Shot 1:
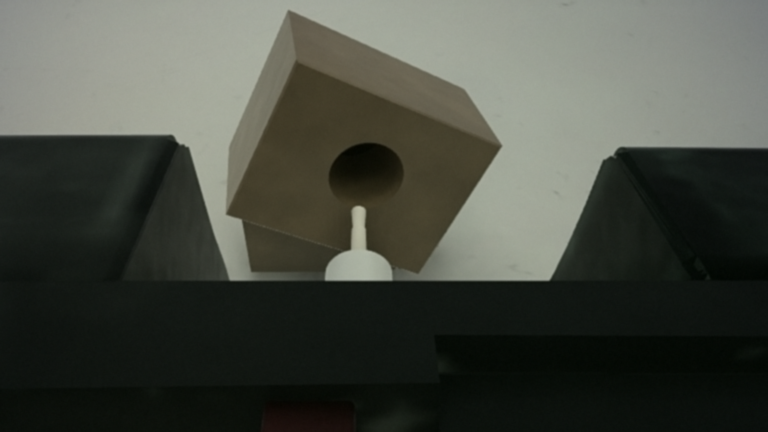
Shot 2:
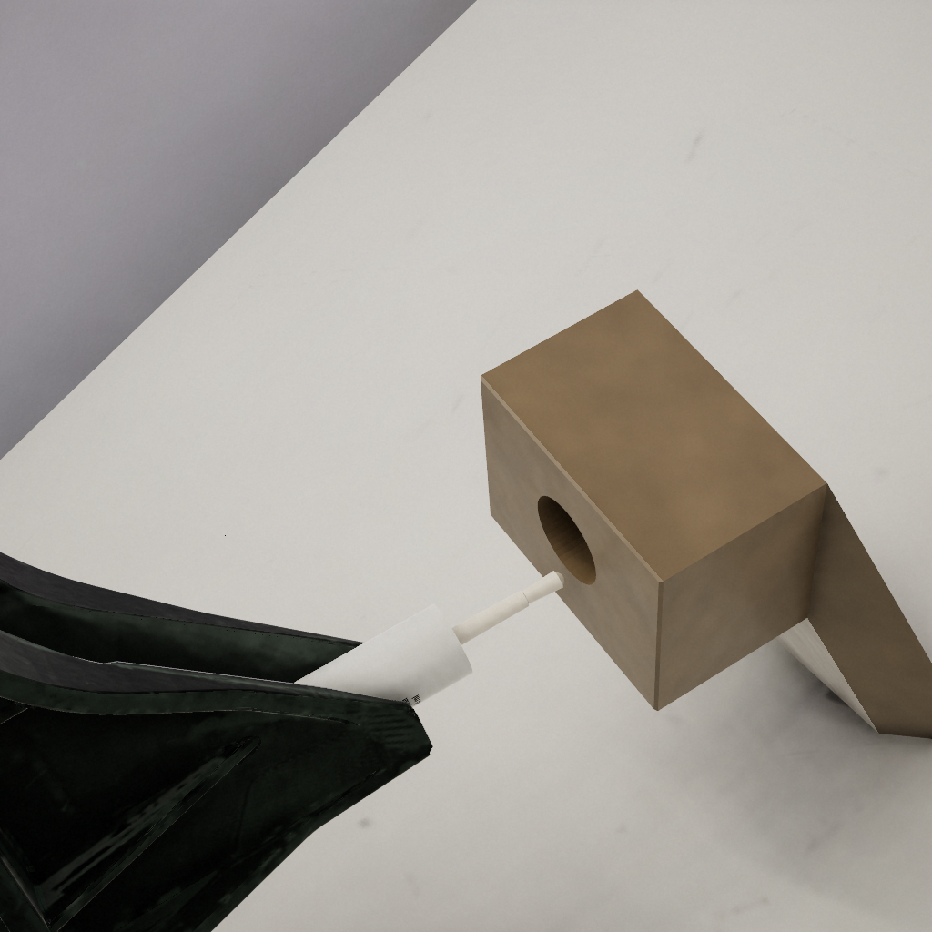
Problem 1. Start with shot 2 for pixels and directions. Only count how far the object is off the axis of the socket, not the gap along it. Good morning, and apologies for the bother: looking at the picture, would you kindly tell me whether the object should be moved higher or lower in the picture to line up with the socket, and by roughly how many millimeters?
Higher, by 6 mm
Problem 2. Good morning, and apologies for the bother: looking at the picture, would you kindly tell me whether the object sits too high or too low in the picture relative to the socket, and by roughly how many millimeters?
Too low, by 6 mm
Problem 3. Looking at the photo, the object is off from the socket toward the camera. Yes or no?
No
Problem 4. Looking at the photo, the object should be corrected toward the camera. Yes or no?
Yes
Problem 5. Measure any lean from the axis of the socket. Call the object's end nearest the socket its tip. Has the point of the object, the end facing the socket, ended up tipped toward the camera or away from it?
Toward the camera
